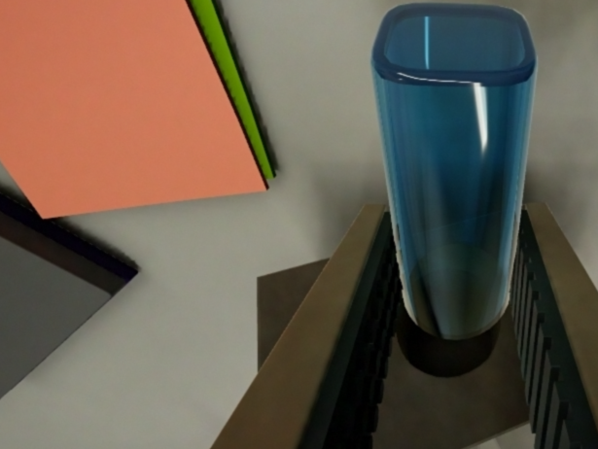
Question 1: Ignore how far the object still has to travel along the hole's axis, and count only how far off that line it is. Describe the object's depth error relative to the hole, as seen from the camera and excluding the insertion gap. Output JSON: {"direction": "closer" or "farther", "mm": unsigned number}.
{"direction": "farther", "mm": 2.8}
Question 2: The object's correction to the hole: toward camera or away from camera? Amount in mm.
Toward camera, 2.8 mm.
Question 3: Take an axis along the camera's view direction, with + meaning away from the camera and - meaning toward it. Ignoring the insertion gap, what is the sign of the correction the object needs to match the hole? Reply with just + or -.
-
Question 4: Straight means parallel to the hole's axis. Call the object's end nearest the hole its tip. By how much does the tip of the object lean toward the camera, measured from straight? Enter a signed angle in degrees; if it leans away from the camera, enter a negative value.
9°
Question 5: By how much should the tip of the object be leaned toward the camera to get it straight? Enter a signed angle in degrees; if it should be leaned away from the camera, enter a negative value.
-9°
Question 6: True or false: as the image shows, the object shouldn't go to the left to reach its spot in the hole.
False
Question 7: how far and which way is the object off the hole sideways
2.2 mm right
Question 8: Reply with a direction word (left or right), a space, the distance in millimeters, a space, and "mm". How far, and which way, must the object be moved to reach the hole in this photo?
left 2.2 mm
